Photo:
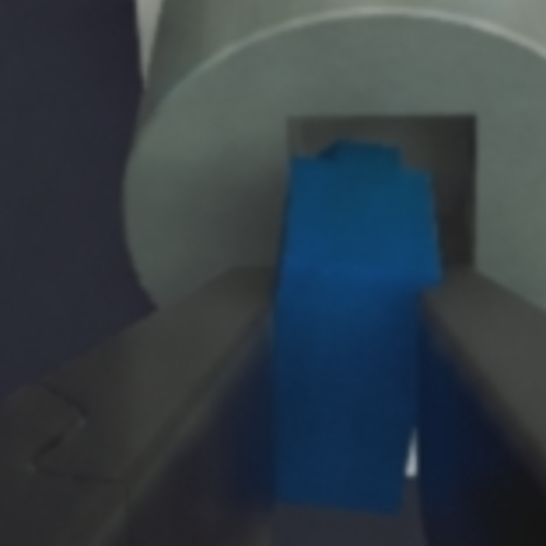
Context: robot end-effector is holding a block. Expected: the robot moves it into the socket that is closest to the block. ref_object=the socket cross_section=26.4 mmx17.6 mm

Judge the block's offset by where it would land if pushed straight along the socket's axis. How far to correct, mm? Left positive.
-3.7 mm
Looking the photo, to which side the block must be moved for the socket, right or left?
Right
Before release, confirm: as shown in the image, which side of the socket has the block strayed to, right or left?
Left
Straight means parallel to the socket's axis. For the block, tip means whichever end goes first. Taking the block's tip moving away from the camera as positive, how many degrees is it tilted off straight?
15°
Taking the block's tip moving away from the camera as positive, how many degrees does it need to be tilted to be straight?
-15°
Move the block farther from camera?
Yes
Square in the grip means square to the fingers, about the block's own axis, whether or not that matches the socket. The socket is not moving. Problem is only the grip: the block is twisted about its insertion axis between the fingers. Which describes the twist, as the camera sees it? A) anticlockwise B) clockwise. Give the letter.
B
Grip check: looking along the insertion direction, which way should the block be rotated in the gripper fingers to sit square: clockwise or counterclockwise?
Counterclockwise
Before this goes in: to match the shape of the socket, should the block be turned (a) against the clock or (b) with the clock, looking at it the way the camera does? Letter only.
a
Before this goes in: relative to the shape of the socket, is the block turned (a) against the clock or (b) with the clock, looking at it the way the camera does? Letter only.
b
